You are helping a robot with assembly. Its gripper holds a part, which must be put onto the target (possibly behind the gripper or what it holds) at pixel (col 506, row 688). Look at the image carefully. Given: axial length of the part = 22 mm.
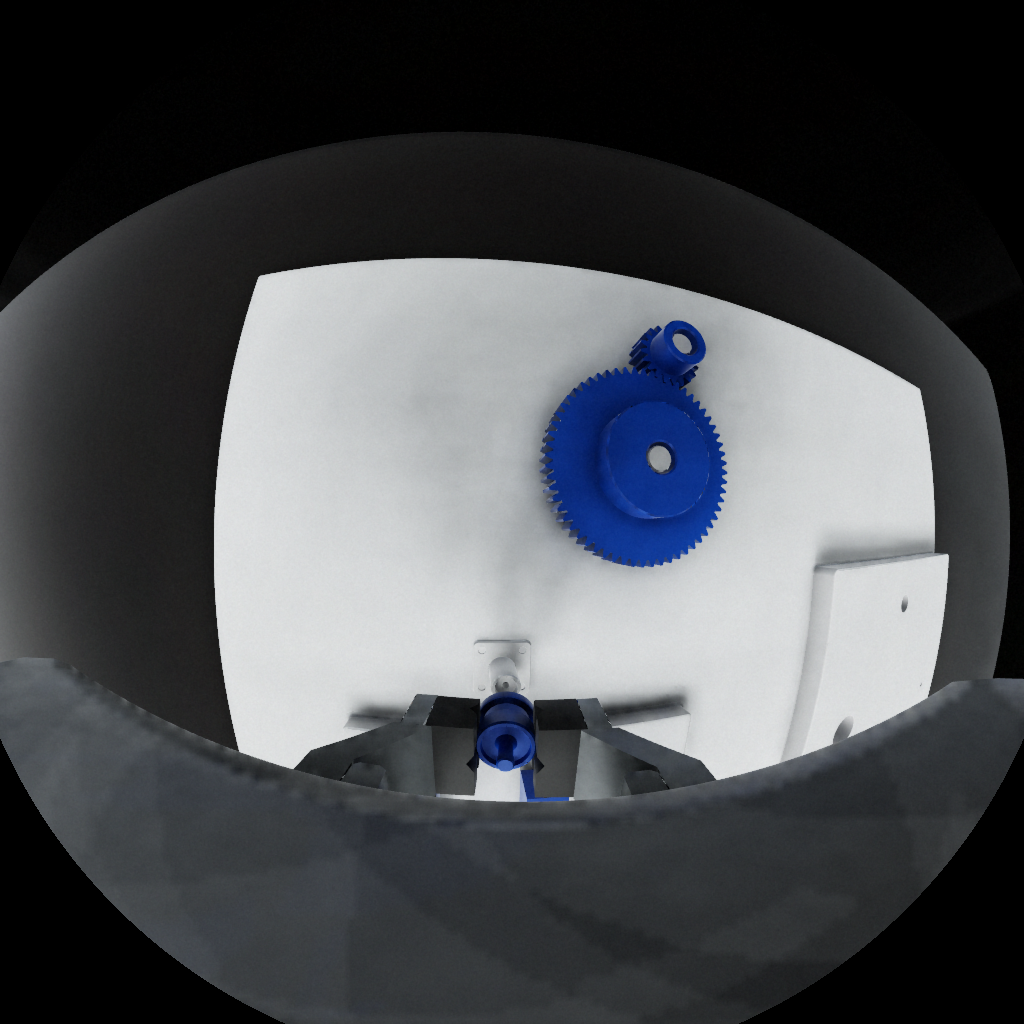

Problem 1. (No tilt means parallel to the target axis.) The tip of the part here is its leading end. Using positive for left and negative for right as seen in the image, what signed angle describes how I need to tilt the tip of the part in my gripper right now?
5.8°

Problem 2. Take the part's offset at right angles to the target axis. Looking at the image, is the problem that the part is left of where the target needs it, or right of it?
It's left of it.

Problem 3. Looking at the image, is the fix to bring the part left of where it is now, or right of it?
The fix is to bring it right.

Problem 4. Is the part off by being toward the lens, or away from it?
Away from the lens, 3.5 mm.

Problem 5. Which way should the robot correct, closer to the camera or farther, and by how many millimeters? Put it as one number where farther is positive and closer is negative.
-3.5 mm
